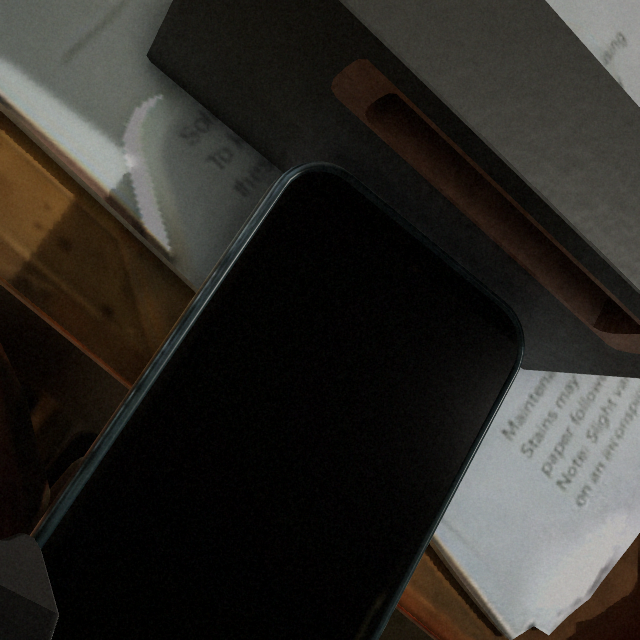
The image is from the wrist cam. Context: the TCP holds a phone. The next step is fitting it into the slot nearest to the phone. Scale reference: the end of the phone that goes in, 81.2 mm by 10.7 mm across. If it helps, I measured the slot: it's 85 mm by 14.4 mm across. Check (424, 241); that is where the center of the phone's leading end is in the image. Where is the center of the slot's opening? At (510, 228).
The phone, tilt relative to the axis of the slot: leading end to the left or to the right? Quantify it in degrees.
0 deg

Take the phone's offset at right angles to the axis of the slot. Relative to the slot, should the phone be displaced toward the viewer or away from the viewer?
Toward the viewer

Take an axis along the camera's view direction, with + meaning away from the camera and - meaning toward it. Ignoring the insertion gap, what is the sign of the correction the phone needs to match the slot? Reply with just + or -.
-

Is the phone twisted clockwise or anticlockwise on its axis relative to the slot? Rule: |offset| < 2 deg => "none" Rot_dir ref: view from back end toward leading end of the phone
Anticlockwise

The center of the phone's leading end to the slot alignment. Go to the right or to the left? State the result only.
Right

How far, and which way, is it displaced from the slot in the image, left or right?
16.4 mm left

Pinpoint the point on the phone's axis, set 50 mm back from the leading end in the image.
(325, 407)

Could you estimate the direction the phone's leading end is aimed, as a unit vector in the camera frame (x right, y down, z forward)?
[0.51, -0.82, 0.24]

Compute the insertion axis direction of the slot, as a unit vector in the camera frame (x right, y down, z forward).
[0.51, -0.82, 0.25]

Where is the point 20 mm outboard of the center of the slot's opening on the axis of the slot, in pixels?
(470, 301)

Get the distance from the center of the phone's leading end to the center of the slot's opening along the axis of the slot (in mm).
3.2 mm

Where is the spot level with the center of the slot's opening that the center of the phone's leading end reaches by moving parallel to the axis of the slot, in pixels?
(430, 231)

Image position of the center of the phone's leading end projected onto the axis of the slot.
(504, 239)
